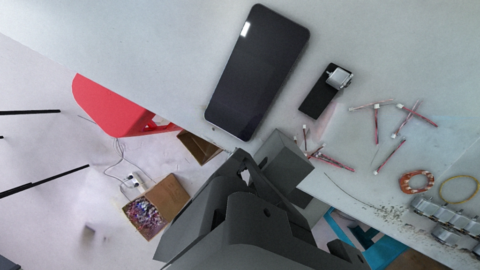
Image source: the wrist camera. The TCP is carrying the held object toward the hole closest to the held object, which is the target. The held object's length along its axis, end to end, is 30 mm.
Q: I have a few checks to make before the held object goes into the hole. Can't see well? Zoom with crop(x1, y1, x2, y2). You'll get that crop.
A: crop(180, 130, 280, 230)
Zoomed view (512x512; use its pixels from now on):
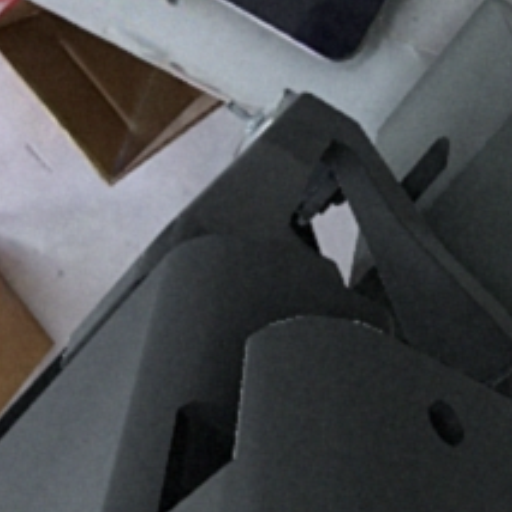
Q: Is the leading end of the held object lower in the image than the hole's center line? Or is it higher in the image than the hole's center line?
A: Lower
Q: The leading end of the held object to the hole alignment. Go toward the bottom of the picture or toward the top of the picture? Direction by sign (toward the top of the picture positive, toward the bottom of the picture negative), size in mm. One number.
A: 9.3
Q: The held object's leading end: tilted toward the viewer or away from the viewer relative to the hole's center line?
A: Away
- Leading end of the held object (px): (348,190)
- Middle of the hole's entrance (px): (415,182)
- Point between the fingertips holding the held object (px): (297,142)
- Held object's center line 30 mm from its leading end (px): (229,104)
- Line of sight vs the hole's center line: 75.7 deg
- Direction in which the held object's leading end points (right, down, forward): [0.79, 0.60, 0.12]
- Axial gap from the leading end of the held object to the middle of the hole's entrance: 10.2 mm
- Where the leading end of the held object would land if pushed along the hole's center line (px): (388,219)
